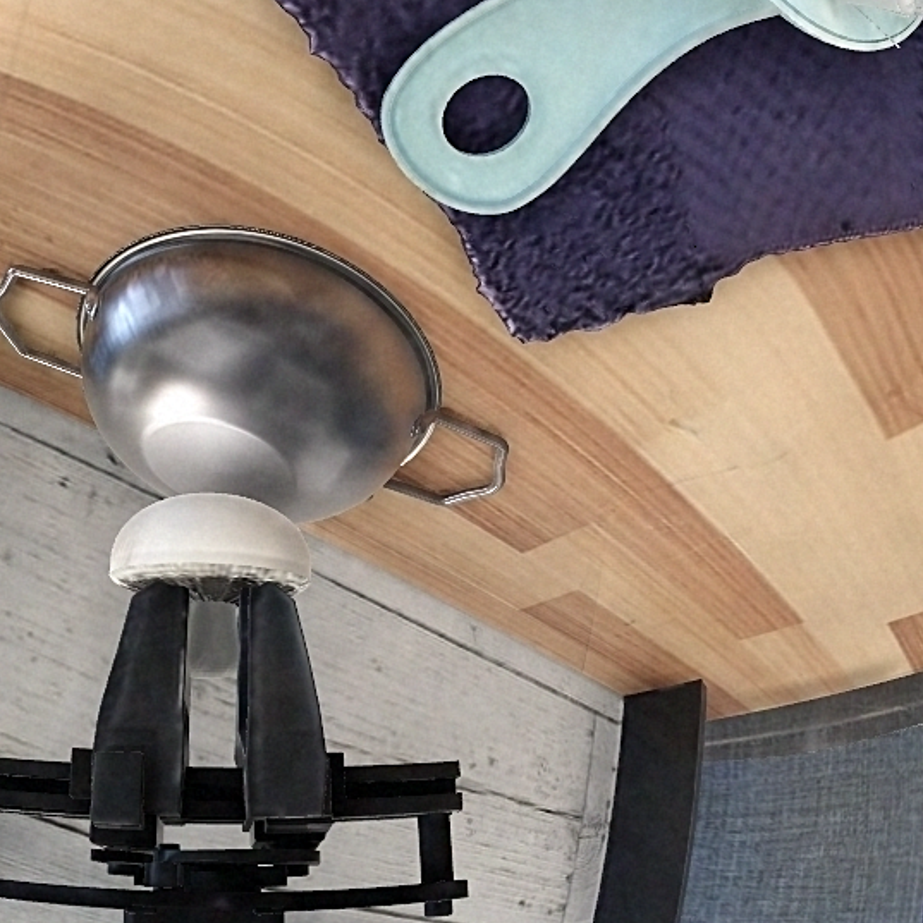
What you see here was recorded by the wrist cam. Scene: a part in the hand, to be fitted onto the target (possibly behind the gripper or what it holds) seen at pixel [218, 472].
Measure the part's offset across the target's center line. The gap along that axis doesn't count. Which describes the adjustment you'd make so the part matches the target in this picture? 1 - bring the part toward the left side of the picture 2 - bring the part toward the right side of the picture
1

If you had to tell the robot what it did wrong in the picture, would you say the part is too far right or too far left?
I'd say it's too far right.

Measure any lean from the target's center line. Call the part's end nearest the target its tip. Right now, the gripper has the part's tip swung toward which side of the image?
Left

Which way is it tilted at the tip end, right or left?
left

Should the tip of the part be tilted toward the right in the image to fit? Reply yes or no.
yes

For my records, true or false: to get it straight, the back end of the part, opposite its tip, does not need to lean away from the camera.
True
